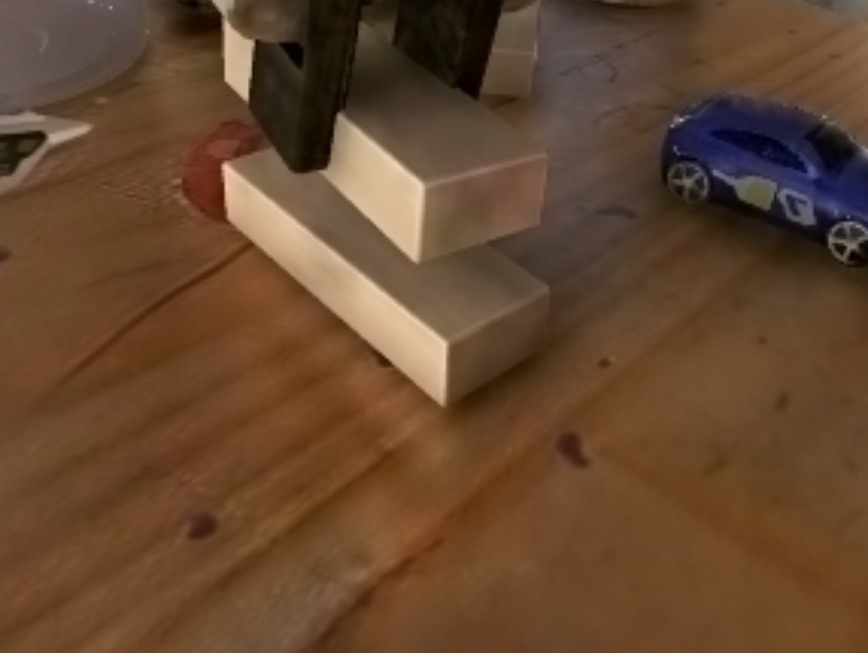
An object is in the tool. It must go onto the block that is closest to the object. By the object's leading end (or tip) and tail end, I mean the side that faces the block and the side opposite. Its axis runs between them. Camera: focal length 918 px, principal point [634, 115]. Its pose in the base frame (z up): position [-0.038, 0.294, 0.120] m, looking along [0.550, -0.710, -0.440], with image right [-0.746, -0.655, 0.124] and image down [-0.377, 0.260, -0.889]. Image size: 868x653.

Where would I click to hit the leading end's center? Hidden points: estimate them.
[368, 147]
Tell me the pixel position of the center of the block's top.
[375, 219]
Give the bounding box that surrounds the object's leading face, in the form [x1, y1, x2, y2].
[223, 65, 541, 266]
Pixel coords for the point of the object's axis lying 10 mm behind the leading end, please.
[370, 99]
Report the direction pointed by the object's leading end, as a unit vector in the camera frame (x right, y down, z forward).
[-0.16, 0.90, 0.41]
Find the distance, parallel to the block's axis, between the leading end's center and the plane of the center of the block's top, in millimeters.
16.9 mm
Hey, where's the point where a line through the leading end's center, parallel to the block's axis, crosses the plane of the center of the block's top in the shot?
[368, 223]
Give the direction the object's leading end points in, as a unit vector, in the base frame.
[0.01, 0.05, -1.00]
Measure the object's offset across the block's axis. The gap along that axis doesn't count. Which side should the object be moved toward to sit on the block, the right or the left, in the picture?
right
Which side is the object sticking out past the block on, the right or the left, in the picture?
left
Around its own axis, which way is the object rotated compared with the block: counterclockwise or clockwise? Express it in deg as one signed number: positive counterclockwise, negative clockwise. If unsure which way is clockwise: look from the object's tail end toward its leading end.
-6
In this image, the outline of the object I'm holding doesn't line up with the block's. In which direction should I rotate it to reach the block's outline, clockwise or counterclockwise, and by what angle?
Counterclockwise, 6°.
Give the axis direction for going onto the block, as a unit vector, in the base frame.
[0.00, 0.00, -1.00]
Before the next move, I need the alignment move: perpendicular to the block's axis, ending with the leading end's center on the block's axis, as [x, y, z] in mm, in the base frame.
[0.1, -1.7, 0.0]
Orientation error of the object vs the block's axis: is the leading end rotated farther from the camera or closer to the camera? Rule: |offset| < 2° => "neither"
neither
